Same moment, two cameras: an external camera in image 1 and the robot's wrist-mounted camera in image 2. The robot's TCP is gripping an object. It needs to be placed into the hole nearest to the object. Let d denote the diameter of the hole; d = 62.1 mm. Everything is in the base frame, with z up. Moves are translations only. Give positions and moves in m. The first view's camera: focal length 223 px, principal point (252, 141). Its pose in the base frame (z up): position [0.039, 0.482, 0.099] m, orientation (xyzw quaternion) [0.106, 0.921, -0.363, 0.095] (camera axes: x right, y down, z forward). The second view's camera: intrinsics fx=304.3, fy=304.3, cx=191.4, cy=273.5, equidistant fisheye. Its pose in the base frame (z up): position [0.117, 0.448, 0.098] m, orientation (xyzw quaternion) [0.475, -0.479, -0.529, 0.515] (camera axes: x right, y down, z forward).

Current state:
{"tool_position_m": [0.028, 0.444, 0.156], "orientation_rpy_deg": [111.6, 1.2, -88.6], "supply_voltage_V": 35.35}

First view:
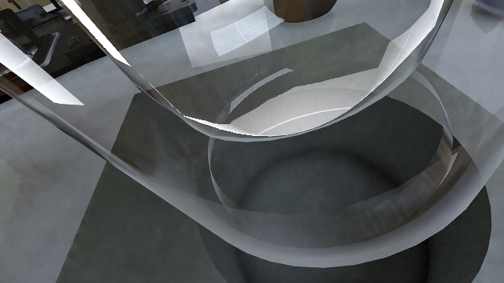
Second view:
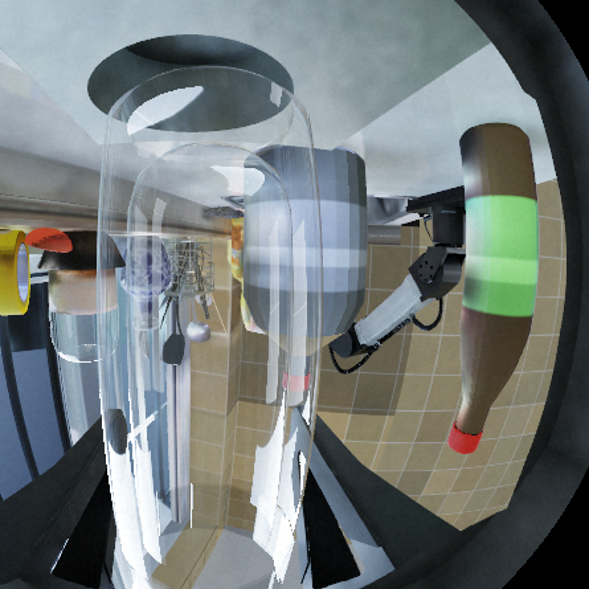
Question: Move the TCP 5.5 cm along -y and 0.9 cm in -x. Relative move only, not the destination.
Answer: [-0.009, -0.055, 0.000]

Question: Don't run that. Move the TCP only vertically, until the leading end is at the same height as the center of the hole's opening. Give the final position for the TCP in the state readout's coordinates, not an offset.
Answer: [0.028, 0.444, 0.148]
